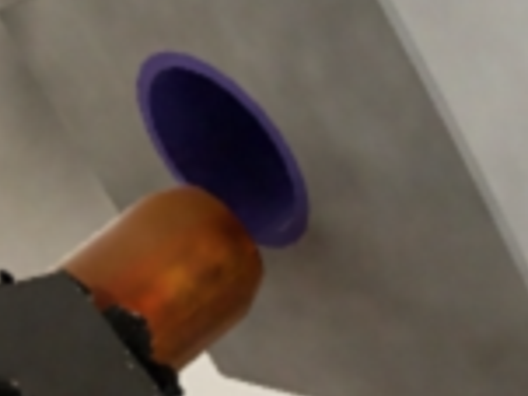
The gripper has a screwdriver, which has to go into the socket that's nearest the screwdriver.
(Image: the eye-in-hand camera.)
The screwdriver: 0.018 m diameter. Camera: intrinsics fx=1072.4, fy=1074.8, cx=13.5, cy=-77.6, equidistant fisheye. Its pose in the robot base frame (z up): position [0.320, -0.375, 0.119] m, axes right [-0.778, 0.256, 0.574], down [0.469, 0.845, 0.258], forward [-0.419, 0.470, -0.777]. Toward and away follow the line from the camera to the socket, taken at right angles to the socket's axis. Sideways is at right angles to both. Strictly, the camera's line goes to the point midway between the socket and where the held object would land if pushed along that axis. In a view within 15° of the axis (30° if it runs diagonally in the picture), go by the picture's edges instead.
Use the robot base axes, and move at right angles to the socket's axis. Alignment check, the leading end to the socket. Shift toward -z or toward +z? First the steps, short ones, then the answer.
Move toward the bottom of the picture ≈ -7.2 mm, along [0.00, 0.63, 0.78]
Move away from the viewer ≈ -0.6 mm, along [0.00, 0.78, -0.63]
z: -7.2 × 0.78 + -0.6 × -0.63 = -5.2 mm
So: -z
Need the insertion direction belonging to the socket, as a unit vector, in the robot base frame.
[-1.00, 0.00, 0.00]
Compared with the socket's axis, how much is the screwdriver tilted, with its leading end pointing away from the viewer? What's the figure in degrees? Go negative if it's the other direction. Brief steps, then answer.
Leading end at (218, 236)
10 mm back along its center line: (151, 292)
If it were straight, that would be at (151, 291)
The difference has a component of 0.8 px away from the viewer
At about 3.14 px/mm, that's 0.8 / 3.14 = 0.3 mm
Its rear end leans asin(0.3 / 10) = 2° that way, so its leading end points toward the viewer
So: -2
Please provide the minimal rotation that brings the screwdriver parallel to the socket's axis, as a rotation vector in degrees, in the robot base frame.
[0, -1, -1]
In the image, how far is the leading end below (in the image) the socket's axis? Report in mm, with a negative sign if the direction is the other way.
7.2
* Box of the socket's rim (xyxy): [148, 66, 295, 234]
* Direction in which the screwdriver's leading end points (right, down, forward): [0.78, -0.48, 0.40]
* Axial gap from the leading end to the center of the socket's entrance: 6.3 mm
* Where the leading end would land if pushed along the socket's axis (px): (257, 203)
